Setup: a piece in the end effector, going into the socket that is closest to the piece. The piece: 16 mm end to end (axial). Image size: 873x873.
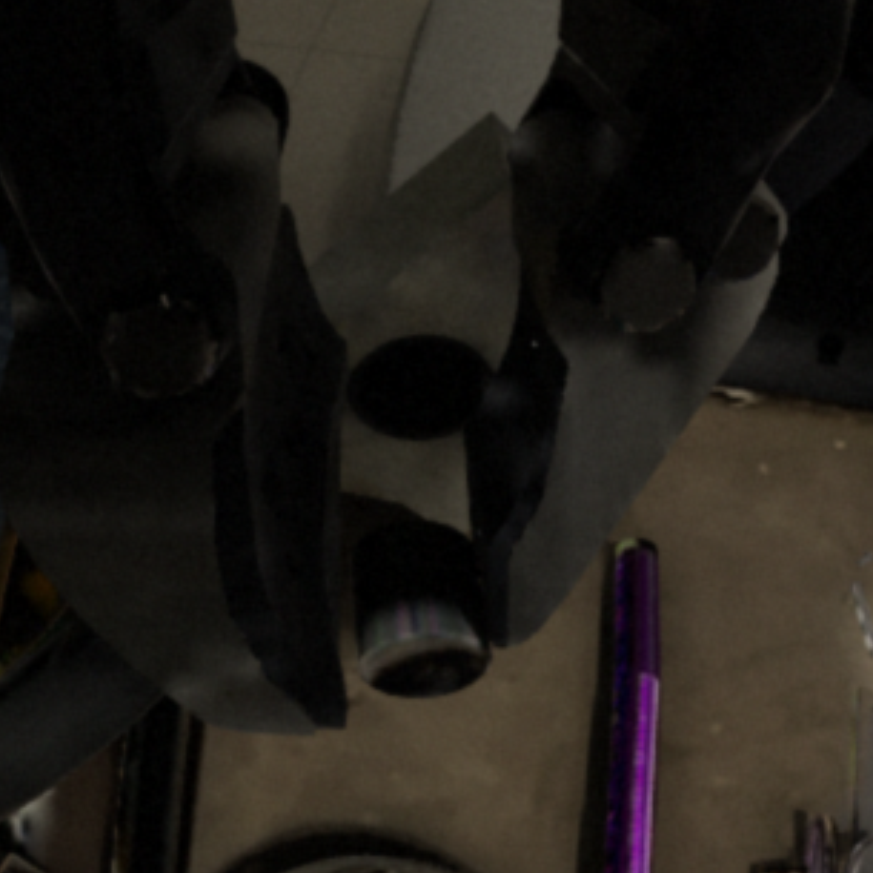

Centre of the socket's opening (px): (422, 390)
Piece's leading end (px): (411, 554)
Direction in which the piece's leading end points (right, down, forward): [-0.19, -0.72, 0.67]
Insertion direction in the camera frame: [-0.20, -0.69, 0.70]
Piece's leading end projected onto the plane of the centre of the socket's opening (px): (396, 371)
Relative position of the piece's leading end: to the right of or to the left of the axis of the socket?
Left
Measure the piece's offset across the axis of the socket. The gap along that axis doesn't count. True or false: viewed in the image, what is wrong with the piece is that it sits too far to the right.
False
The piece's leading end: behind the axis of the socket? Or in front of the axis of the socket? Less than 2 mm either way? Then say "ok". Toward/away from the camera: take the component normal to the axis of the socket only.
In front
